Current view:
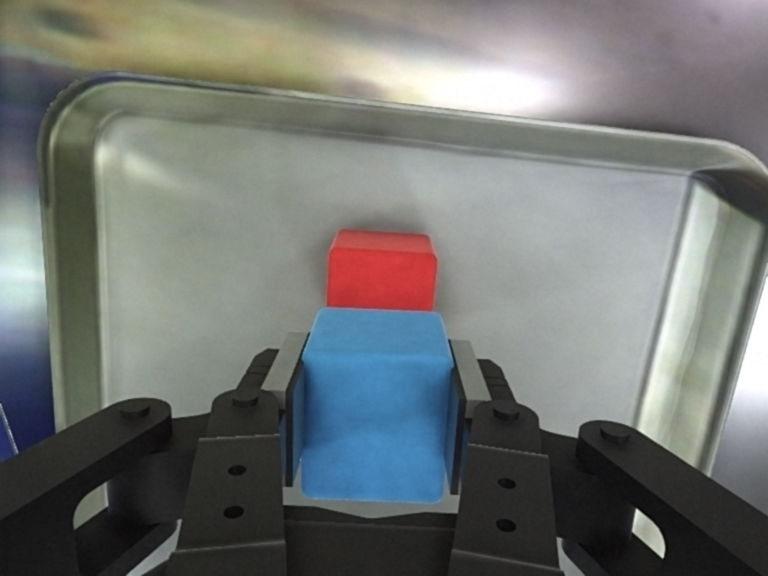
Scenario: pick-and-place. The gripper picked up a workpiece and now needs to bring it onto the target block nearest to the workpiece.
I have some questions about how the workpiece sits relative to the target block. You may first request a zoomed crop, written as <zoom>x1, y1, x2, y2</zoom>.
<zoom>310, 250, 610, 550</zoom>
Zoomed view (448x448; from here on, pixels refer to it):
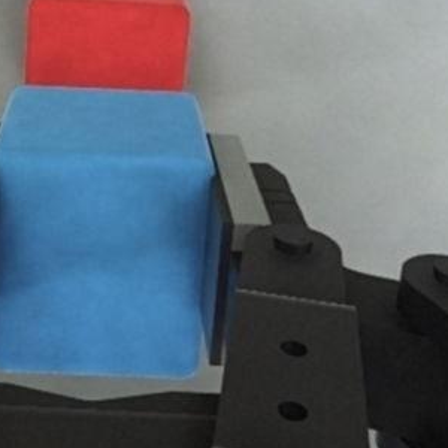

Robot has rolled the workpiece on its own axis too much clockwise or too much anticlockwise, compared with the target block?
anticlockwise

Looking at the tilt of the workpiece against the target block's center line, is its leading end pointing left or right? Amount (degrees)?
right, 0.3°

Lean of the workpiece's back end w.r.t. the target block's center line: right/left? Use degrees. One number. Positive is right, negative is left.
-0.3

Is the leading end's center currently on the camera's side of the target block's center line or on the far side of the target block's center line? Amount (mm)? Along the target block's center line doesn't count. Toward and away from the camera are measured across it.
far side, 7 mm

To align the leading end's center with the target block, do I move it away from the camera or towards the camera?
towards

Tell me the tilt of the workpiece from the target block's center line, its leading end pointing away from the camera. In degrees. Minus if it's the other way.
0.3

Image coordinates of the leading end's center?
[101, 180]

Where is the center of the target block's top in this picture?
[104, 90]

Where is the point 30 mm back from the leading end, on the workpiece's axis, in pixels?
[97, 258]

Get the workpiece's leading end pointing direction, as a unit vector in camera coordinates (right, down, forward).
[0.01, -0.28, 0.96]

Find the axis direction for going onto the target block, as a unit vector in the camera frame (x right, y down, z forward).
[0.01, -0.28, 0.96]

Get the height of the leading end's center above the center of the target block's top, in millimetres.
32 mm

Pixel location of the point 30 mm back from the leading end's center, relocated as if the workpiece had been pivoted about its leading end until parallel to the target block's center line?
[98, 258]

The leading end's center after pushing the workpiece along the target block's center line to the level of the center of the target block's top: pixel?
[103, 120]
